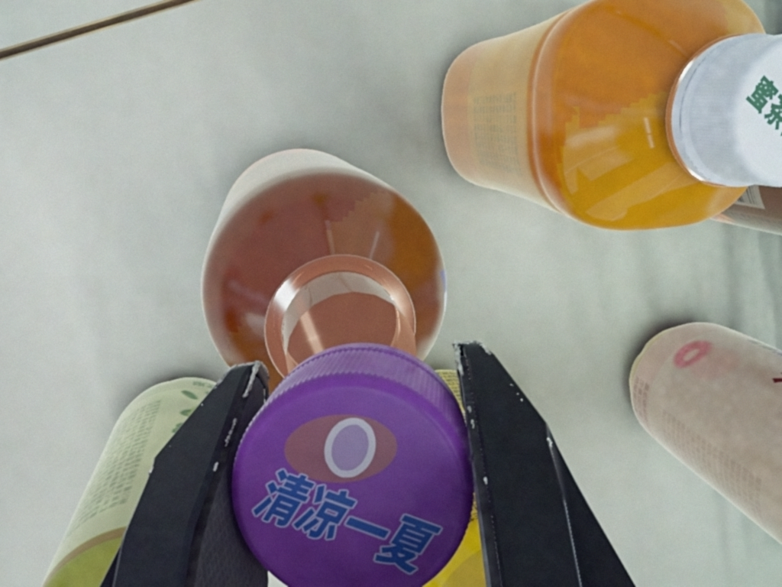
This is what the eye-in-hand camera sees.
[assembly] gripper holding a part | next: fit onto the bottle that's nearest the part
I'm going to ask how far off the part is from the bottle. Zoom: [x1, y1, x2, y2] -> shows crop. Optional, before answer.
[80, 140, 500, 560]
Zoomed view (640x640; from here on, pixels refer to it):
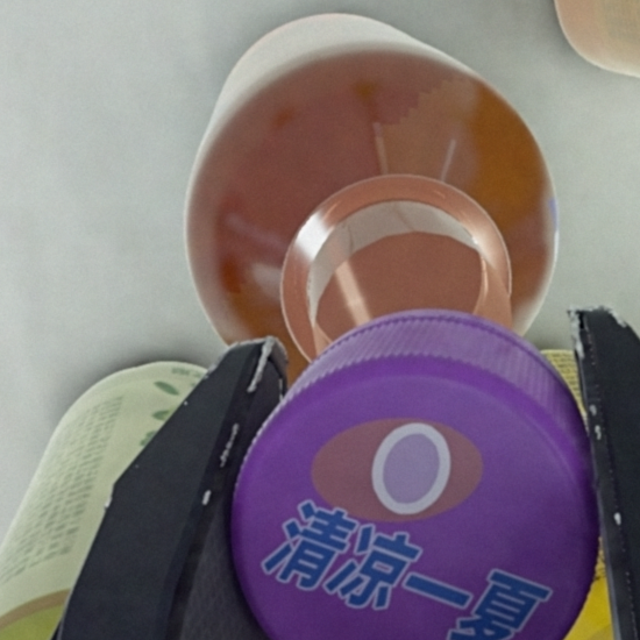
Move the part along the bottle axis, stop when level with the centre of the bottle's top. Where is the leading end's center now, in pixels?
(397, 350)
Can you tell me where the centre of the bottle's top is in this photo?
(414, 328)
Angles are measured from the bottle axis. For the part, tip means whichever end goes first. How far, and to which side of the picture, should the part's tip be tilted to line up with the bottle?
11° to the left
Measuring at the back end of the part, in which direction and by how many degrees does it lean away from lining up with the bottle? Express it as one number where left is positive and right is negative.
+11°
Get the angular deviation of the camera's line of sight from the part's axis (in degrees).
20°
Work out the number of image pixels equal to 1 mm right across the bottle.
8.3
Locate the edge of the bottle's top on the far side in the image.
(444, 414)
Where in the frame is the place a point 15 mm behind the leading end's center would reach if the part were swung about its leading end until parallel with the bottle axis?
(460, 547)
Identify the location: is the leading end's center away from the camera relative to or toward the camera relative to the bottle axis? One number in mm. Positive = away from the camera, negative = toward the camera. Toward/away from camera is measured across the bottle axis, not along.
+1.9
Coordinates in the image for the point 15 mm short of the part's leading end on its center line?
(416, 526)
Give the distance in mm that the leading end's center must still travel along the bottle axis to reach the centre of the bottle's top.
29.6 mm
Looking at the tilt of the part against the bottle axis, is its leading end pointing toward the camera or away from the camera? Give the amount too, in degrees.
Away, 11°
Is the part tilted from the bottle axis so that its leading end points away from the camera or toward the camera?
Away
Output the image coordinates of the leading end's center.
(433, 462)
